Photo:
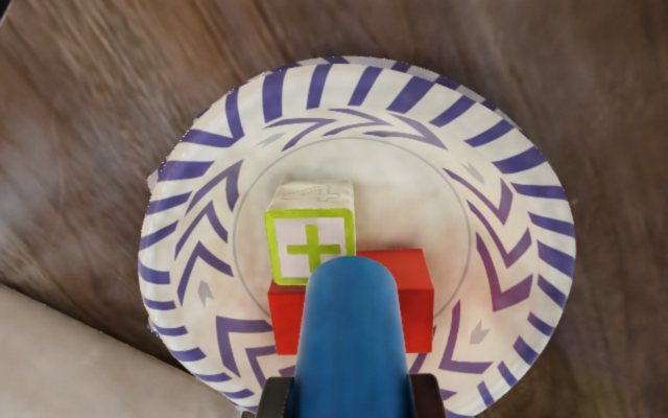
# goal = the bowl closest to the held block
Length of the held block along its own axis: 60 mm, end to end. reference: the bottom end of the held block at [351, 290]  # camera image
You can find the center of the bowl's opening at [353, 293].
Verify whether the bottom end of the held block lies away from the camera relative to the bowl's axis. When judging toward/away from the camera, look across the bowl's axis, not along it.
no

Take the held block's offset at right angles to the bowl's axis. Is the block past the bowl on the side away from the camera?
No

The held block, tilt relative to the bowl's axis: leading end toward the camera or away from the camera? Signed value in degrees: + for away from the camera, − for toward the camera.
-8

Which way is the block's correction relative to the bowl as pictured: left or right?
Right

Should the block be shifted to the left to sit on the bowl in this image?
No
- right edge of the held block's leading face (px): [396, 291]
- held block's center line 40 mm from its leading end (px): [351, 403]
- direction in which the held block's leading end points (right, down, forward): [0.03, -0.52, 0.86]
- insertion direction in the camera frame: [0.05, -0.40, 0.92]
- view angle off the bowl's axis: 35 degrees
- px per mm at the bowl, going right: 2.9
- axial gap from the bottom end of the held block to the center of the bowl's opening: 7 mm
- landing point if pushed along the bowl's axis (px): [351, 279]
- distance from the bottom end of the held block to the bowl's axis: 6 mm
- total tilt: 8 degrees
